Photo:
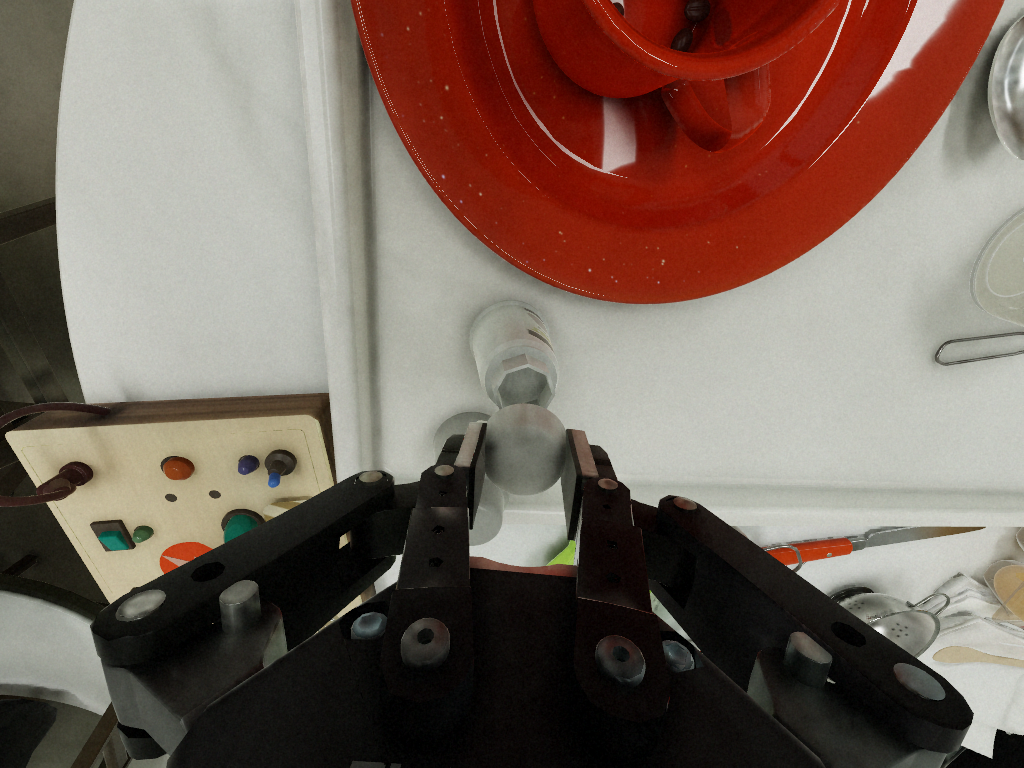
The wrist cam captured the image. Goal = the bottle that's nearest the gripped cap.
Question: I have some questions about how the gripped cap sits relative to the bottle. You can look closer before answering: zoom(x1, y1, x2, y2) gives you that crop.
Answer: zoom(440, 330, 620, 510)
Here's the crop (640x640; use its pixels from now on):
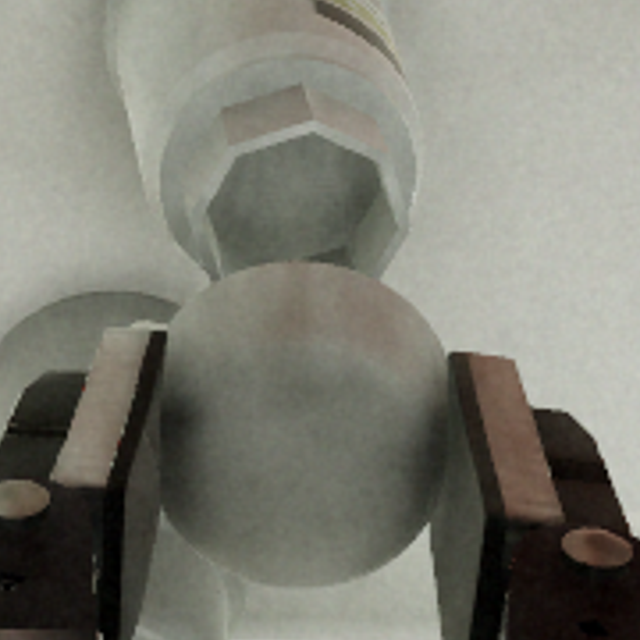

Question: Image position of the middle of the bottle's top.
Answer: (300, 223)

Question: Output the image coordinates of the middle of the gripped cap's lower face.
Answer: (299, 397)

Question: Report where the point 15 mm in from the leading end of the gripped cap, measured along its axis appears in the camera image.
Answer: (296, 480)

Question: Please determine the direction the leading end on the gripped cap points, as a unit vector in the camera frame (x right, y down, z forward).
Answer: [0.05, -0.41, 0.91]

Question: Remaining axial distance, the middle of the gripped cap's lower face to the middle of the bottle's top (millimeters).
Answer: 23.3 mm

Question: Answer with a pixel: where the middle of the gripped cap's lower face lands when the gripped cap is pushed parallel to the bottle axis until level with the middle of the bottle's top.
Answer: (275, 288)

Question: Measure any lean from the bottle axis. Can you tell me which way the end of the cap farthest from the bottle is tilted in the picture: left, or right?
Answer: Left

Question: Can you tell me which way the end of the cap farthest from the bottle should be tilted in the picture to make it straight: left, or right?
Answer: Right

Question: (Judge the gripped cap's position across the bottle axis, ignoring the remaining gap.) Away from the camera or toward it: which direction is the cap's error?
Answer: Away from the camera.

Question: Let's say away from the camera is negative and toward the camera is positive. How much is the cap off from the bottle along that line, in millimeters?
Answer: -7.7 mm

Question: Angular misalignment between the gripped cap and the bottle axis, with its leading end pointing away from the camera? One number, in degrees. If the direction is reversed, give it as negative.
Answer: 4

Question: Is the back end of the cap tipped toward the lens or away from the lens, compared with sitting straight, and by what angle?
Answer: Toward the lens, 4°
